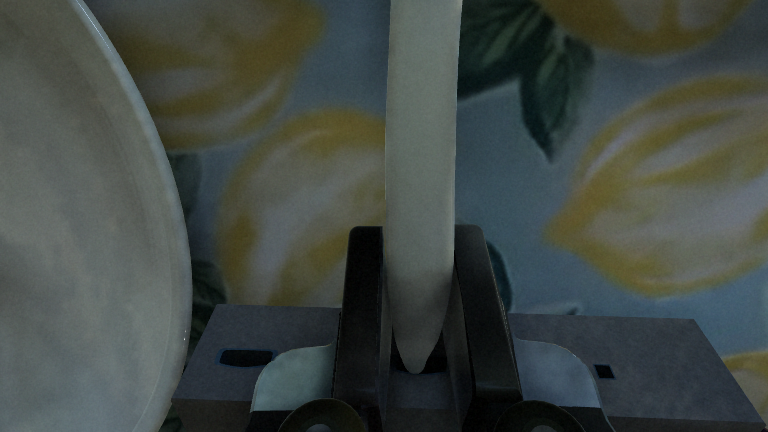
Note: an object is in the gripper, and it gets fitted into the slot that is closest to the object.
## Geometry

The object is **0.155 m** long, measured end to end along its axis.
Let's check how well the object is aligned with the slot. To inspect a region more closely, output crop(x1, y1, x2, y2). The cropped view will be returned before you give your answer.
crop(350, 240, 530, 420)
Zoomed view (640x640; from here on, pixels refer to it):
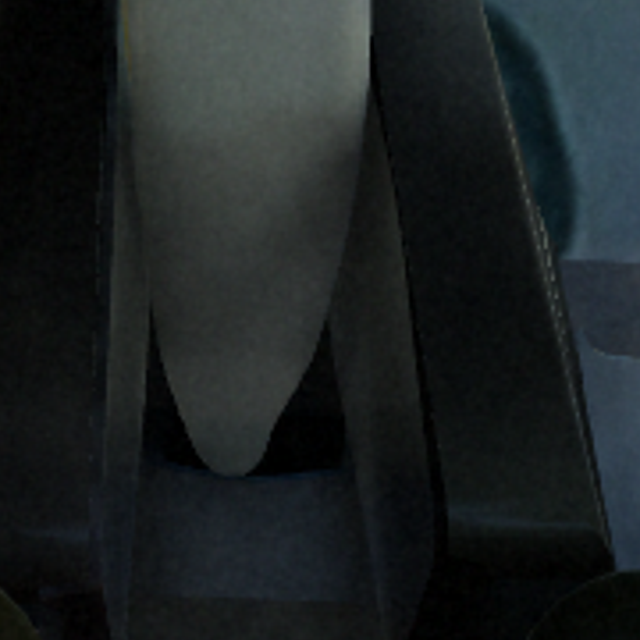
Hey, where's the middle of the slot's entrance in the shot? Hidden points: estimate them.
[255, 444]
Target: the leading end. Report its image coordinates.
[229, 456]
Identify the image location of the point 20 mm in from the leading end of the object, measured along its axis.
[240, 223]
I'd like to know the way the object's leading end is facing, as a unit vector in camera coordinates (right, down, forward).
[0.01, 0.83, 0.56]
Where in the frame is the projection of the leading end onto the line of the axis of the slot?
[255, 436]
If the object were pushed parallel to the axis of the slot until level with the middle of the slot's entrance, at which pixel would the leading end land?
[228, 463]
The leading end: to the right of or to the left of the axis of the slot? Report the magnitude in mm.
2 mm left
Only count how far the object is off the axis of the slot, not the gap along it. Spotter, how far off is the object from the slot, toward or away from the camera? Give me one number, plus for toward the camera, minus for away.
+2 mm
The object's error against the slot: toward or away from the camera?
Toward
